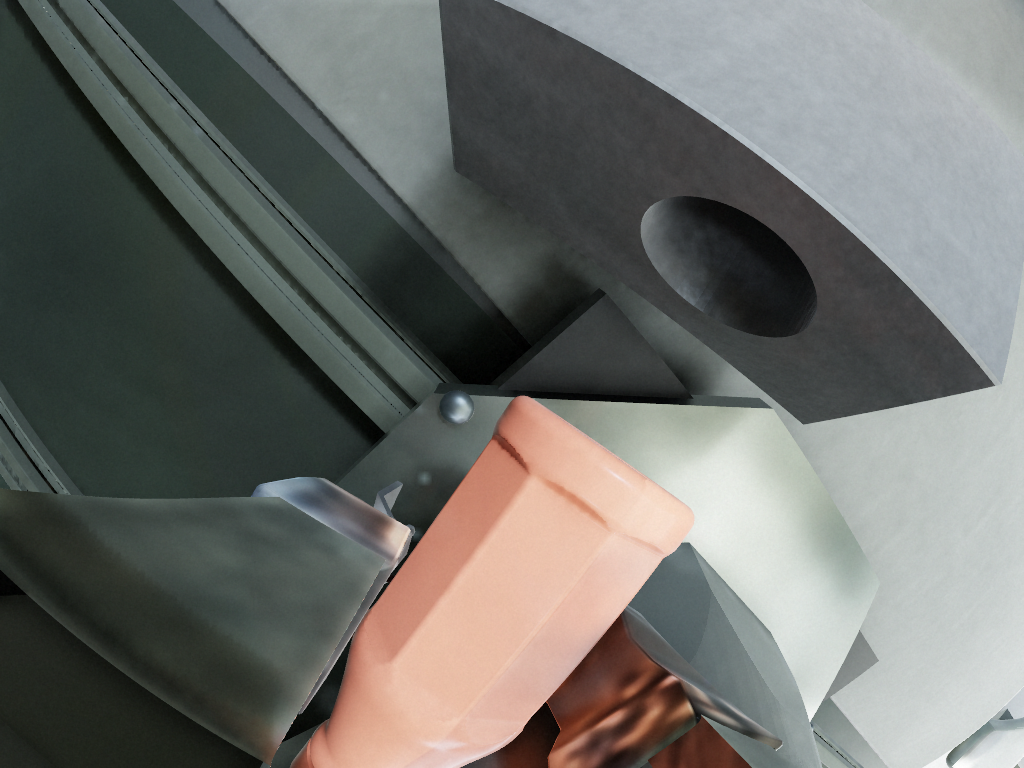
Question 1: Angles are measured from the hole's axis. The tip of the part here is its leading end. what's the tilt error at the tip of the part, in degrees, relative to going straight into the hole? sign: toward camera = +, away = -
+10°
